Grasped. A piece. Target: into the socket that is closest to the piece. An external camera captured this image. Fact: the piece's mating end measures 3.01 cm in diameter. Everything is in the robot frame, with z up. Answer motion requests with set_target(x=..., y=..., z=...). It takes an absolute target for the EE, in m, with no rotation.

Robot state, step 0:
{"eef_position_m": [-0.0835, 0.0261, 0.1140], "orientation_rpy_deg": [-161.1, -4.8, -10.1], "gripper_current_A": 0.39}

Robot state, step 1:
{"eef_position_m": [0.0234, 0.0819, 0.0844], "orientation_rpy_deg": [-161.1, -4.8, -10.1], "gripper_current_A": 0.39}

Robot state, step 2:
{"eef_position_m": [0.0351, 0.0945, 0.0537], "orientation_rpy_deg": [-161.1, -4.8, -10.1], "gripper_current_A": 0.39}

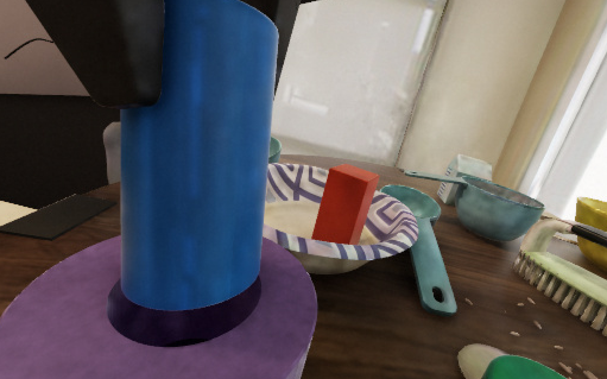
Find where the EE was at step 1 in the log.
[0.0234, 0.0819, 0.0844]

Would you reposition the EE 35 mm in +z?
set_target(x=0.0351, y=0.0945, z=0.0887)

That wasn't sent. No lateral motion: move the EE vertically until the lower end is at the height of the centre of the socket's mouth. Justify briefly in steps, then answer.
Now at [0.0351, 0.0945, 0.0537]
Move by [0.0000, 0.0000, -0.0041]
x: 0.0351 + 0.0000 = 0.0351
y: 0.0945 + 0.0000 = 0.0945
z: 0.0537 - 0.0041 = 0.0496
Final answer: set_target(x=0.0351, y=0.0945, z=0.0496)
